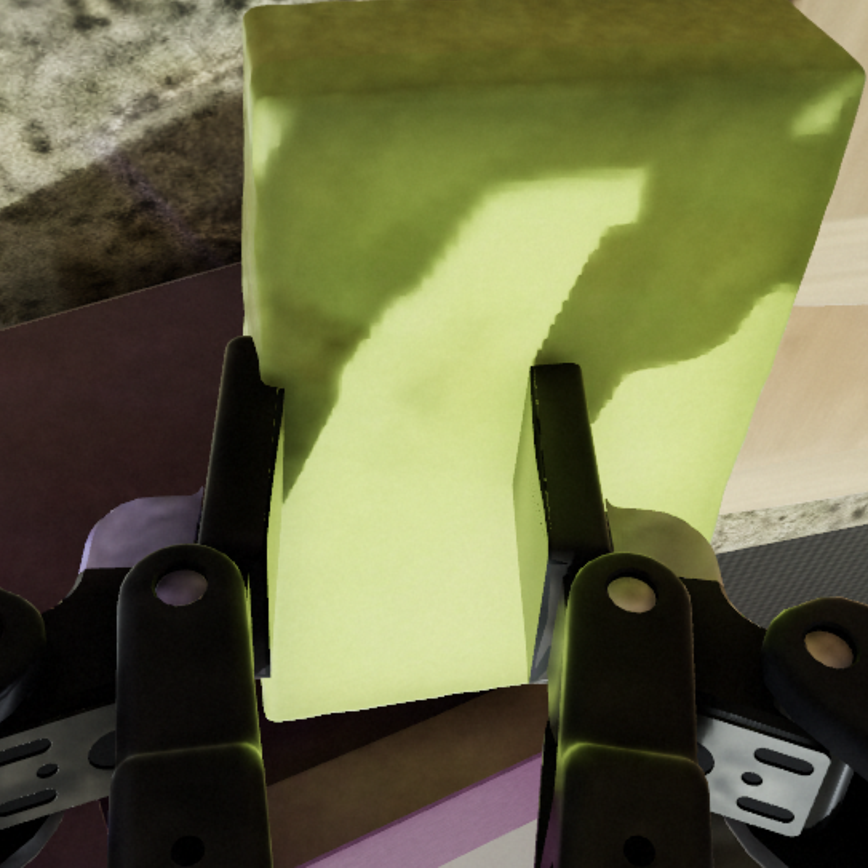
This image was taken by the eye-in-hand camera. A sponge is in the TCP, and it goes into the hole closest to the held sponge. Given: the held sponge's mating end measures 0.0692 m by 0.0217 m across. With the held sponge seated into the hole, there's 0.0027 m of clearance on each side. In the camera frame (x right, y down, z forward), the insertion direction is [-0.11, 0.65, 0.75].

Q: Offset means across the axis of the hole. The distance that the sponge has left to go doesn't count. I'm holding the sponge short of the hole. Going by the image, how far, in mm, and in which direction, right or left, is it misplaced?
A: 24.4 mm, right

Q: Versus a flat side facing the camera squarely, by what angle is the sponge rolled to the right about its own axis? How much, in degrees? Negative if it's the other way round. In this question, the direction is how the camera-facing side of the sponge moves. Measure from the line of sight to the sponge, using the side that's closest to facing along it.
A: +22

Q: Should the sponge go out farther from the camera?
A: No

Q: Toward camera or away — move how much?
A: 8.0 mm toward the camera.

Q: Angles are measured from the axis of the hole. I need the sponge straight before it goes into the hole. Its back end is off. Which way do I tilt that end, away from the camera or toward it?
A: Toward the camera.

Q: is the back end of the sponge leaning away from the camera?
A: yes

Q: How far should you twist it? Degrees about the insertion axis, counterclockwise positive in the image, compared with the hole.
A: +13

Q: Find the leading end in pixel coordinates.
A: (466, 640)

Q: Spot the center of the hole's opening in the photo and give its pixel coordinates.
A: (312, 682)

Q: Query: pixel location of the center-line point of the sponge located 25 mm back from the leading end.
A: (480, 546)

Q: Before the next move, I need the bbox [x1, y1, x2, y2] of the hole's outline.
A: [66, 537, 543, 858]

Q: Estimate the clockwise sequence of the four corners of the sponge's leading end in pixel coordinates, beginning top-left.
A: (254, 621), (631, 562), (674, 662), (270, 734)

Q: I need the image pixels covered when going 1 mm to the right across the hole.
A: 6.0

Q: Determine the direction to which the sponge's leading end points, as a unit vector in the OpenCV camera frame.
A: [-0.09, 0.78, 0.62]

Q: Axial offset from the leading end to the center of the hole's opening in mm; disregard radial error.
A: 7.1 mm

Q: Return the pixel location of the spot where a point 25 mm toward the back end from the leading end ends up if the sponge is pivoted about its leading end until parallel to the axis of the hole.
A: (483, 571)

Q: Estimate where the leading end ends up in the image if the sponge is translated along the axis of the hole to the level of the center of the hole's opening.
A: (461, 658)
